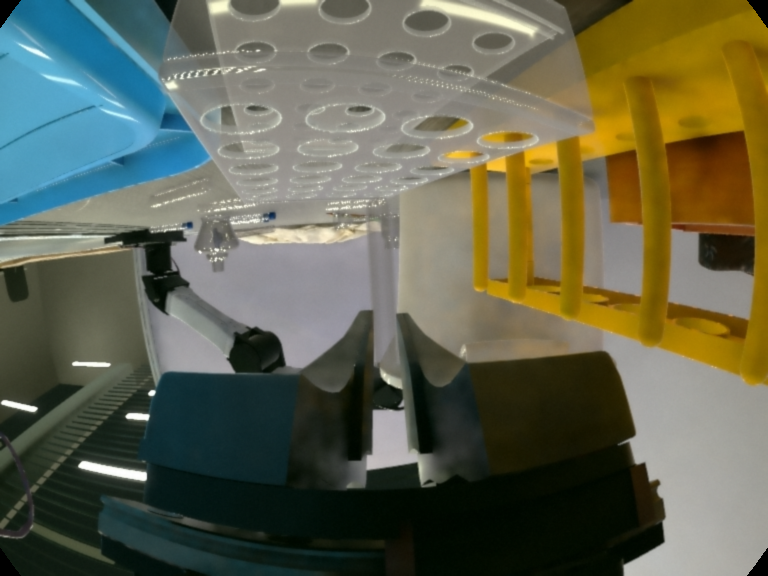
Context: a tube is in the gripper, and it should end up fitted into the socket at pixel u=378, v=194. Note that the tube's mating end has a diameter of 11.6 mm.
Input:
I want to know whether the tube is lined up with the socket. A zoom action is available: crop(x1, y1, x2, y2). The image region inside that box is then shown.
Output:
crop(300, 170, 440, 310)
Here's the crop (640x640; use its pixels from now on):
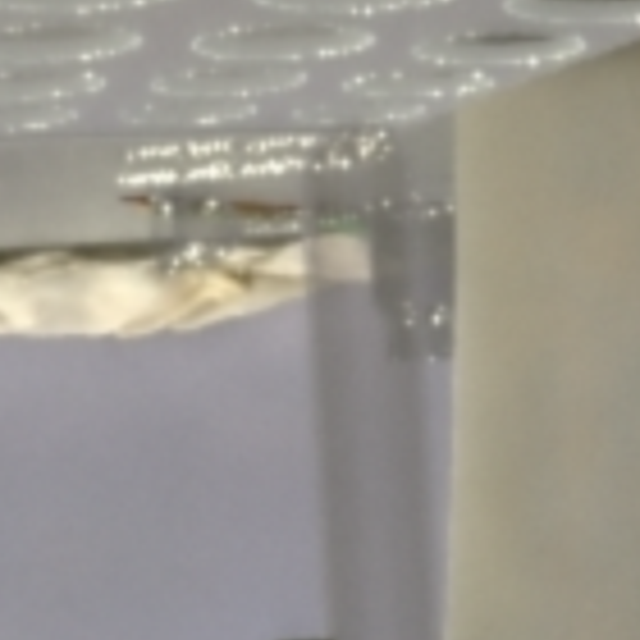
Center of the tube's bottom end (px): [354, 122]
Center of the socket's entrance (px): [358, 113]
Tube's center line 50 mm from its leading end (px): [381, 617]
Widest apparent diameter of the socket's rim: 127 px
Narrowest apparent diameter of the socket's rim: 18 px
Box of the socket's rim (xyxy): [295, 104, 421, 122]
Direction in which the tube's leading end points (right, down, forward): [-0.05, -1.00, -0.05]
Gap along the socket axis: 2 mm
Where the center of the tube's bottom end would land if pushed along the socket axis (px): [353, 101]
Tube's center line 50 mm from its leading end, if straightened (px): [374, 610]
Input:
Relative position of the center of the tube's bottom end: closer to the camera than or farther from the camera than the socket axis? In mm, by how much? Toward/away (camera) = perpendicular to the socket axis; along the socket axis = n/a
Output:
Unclear from this view: somewhere between 15 mm closer and 0 mm. I'd look again from closer, or from another side.
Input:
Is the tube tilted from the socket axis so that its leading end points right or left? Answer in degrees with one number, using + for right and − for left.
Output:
-1
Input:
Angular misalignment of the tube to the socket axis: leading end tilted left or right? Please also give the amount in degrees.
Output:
Left, 1°
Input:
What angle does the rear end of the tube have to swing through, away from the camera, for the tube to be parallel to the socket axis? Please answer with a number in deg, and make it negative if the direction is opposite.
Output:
6
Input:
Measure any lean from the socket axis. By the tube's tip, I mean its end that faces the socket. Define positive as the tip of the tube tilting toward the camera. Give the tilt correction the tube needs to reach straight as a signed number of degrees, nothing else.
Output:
6
